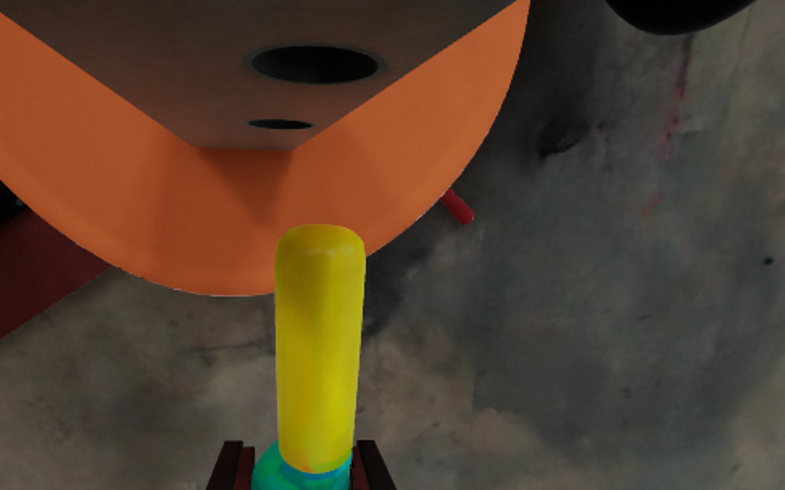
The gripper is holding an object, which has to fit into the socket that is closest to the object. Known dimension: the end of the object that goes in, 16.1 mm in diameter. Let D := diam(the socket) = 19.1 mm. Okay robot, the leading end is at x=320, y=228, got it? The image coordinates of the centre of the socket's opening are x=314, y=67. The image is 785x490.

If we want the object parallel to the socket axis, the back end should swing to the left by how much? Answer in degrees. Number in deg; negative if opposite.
0
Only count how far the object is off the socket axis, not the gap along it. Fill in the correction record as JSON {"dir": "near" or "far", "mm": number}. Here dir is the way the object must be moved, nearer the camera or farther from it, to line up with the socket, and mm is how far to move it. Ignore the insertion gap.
{"dir": "far", "mm": 3.6}
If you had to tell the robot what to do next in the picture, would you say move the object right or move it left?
I'd say move it left.
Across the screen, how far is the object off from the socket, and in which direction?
1.5 mm to the right
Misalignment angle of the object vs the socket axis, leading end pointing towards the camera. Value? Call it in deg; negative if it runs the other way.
9
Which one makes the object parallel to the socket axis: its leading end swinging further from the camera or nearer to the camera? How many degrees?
9° further
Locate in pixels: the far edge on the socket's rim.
x=315, y=83
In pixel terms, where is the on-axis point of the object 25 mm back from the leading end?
x=317, y=355
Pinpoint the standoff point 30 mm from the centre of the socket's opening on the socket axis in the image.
x=311, y=262
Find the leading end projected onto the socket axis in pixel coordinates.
x=312, y=225
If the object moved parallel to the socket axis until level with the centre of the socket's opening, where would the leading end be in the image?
x=325, y=60
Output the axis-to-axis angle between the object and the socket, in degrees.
9
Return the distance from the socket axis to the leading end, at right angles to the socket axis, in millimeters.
3.9
